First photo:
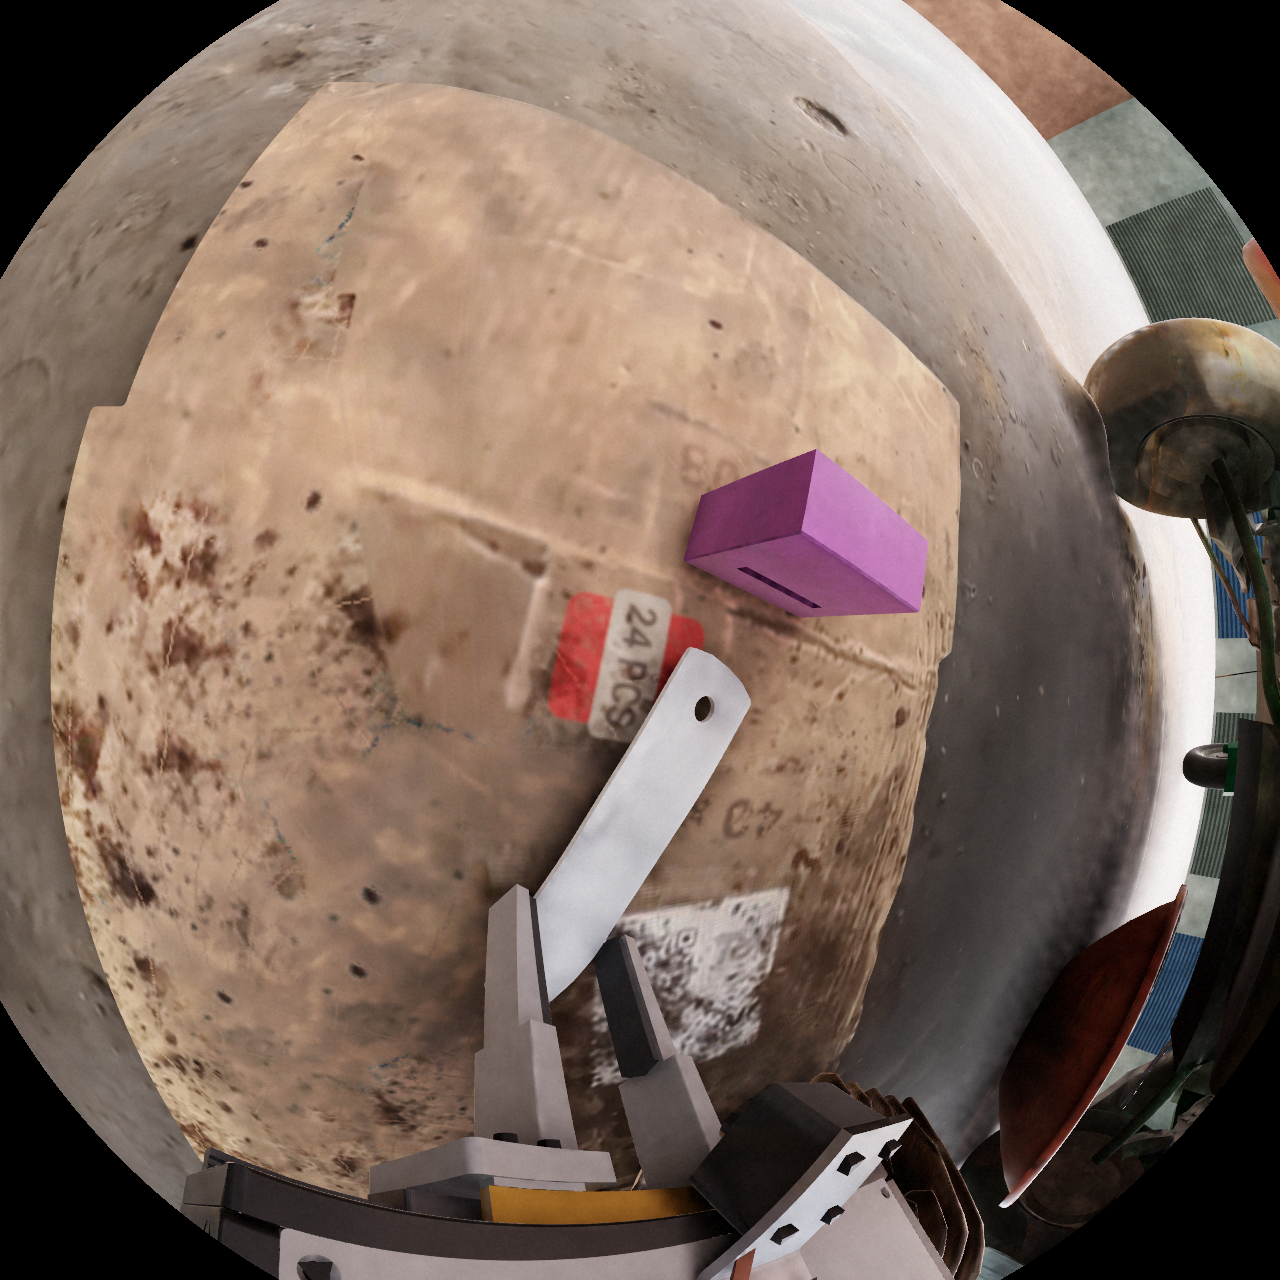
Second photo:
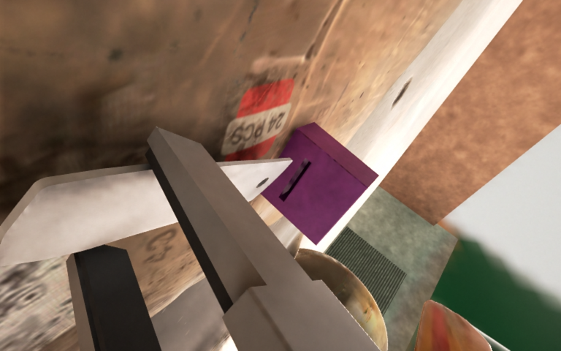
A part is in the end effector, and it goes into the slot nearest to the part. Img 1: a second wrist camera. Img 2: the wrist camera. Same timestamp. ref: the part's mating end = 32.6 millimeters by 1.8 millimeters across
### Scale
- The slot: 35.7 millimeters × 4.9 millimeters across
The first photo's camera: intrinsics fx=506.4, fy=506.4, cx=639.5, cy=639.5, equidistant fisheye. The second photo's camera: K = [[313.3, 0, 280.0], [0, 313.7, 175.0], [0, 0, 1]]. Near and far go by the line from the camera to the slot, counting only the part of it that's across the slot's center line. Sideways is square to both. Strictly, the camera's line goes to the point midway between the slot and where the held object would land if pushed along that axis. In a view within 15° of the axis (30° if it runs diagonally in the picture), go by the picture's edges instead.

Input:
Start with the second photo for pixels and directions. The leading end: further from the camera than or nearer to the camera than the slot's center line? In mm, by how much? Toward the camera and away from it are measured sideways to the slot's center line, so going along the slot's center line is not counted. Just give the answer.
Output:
9.1 mm nearer
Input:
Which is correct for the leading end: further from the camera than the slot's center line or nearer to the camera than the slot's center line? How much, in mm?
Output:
9.1 mm nearer
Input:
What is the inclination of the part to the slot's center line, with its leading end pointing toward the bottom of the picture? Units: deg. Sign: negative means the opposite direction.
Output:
6.6
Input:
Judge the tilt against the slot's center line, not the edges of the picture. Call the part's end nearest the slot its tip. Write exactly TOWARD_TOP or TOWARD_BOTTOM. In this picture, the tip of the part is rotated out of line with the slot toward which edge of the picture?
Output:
TOWARD_BOTTOM
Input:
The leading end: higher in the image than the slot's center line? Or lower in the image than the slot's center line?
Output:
higher
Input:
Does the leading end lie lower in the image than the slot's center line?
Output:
no
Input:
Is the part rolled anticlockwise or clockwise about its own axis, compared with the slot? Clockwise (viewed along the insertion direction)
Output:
clockwise
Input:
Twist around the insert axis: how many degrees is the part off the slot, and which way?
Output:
8.1°, clockwise
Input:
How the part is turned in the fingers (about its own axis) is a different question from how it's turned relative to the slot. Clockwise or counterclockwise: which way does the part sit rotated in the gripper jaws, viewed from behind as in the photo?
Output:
Clockwise
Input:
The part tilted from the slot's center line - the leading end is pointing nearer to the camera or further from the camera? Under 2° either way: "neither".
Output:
further
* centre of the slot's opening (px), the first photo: (781, 588)
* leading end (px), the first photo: (727, 668)
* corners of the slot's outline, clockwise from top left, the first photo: (736, 568), (746, 566), (822, 607), (812, 608)
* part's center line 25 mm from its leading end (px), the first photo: (686, 737)
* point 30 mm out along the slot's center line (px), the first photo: (760, 677)
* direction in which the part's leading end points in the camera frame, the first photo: [0.52, -0.81, 0.26]
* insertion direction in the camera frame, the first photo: [0.28, -0.95, 0.14]
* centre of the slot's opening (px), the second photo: (294, 180)
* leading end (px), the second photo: (272, 179)
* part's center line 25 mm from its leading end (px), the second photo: (251, 183)
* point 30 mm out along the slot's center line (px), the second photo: (268, 197)
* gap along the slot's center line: 30.5 mm
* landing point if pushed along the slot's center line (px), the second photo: (298, 165)
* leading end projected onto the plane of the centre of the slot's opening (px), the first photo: (750, 577)
